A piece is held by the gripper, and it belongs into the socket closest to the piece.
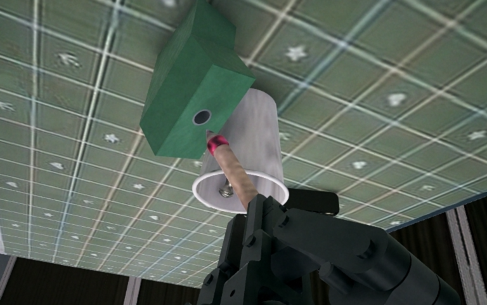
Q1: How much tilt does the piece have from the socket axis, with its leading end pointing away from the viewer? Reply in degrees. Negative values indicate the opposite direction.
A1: 0.3
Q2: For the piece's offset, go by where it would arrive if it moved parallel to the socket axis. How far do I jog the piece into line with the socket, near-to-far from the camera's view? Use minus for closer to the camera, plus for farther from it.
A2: -4 mm
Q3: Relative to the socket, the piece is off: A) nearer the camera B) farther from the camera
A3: B
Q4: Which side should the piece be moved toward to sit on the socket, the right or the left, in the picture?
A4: right
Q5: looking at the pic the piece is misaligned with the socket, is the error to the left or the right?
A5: to the left
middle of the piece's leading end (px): [206, 129]
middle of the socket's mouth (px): [202, 117]
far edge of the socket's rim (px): [204, 122]
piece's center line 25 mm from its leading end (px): [225, 158]
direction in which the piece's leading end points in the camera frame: [-0.47, -0.70, 0.53]
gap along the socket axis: 7 mm
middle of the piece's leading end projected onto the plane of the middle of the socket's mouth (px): [201, 122]
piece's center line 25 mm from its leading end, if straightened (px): [225, 158]
